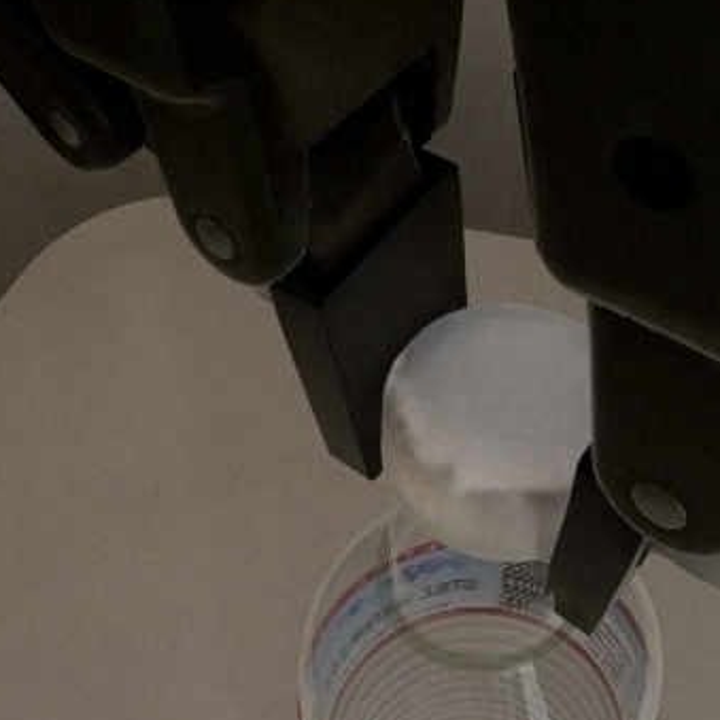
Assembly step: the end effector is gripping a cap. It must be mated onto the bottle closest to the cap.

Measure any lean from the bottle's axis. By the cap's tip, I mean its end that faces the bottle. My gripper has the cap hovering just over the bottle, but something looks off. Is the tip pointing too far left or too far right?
Too far left.
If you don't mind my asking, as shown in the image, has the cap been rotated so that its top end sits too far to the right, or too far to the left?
Its top end sits 4° too far to the right.
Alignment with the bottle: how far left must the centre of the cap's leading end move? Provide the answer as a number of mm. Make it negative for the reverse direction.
1.8
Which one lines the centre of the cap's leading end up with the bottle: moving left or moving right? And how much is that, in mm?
1.8 mm left
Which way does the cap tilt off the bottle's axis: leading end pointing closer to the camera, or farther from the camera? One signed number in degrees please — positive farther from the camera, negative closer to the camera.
2
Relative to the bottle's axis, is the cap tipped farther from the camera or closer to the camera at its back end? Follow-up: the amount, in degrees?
2 deg closer
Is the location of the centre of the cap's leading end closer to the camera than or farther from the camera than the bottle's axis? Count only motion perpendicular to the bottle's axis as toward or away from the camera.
Farther
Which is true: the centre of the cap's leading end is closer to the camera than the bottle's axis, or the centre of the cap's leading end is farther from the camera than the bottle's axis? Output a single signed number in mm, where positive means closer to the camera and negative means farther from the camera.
-7.8
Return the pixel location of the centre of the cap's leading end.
(504, 453)
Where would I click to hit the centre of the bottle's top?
(486, 523)
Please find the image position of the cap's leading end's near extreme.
(499, 563)
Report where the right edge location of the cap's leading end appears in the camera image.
(623, 463)
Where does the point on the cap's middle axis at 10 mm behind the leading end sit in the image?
(513, 400)
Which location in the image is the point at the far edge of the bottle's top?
(489, 443)
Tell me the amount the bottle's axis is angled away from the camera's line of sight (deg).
31
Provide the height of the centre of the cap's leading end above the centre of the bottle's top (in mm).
2.9
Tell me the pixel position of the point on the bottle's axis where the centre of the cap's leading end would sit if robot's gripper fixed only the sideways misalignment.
(486, 510)
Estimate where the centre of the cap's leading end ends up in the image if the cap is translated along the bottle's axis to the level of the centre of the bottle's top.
(503, 467)
